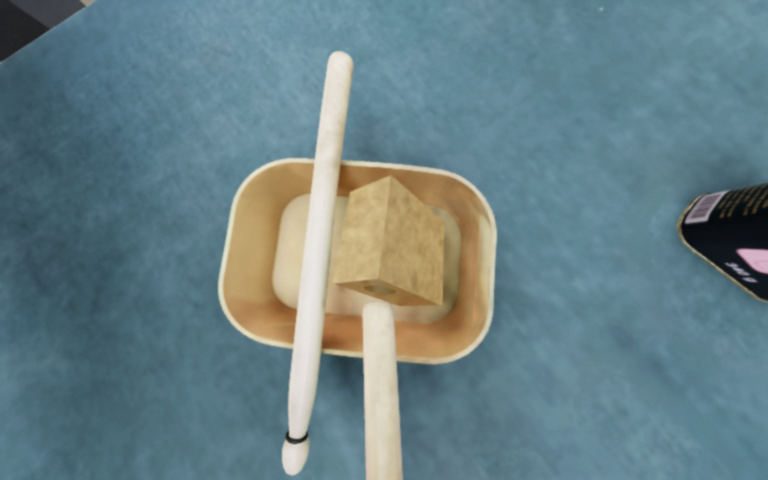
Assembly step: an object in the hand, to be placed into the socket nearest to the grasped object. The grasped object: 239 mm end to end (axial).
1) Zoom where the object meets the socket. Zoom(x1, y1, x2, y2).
zoom(310, 260, 480, 430)
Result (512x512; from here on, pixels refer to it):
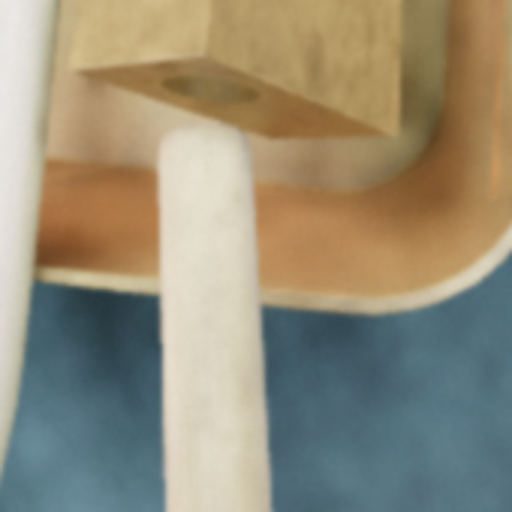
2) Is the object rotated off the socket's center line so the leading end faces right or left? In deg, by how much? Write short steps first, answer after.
Leading end at [203, 126]
30 mm back along its center line: [209, 323]
If it were straight, that would be at [180, 322]
The difference has a component of 29.6 px right
At about 6.49 px/mm, that's 29.6 / 6.49 = 4.6 mm
Its back end leans asin(4.6 / 30) = 9° that way, so its leading end points left
Final answer: left, 9 degrees
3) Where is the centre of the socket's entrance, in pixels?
[211, 90]
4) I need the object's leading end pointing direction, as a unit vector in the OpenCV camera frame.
[-0.04, -0.92, 0.39]
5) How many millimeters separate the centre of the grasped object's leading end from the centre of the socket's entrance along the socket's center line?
6.3 mm
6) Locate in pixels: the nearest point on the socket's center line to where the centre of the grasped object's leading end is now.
[207, 126]
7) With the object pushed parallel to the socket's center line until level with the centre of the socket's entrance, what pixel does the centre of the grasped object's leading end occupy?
[208, 89]
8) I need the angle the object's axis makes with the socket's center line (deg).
9 degrees
